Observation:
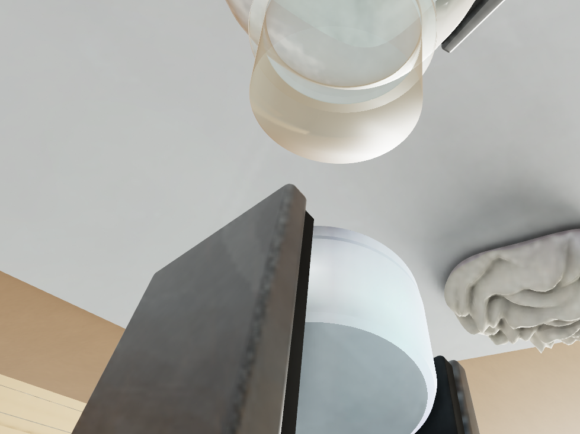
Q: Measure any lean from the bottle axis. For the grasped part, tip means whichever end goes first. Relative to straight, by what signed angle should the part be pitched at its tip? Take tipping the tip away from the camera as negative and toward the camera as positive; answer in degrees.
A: +20°

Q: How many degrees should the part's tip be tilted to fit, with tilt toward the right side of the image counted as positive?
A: 3°

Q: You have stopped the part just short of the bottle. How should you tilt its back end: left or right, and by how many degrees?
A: Left, 3°

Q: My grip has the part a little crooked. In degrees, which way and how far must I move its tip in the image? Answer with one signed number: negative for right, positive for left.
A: -3°

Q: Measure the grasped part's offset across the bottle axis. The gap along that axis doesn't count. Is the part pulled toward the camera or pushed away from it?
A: pushed

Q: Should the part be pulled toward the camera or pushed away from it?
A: pulled

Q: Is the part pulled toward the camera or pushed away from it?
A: pushed
